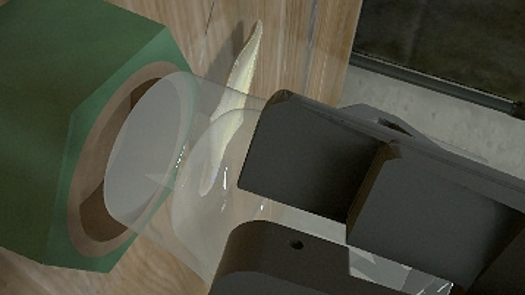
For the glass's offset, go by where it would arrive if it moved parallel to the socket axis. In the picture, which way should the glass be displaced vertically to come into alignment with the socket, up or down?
Down
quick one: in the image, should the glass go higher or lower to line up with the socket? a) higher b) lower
b
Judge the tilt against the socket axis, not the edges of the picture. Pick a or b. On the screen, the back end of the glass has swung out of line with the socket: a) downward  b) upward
a
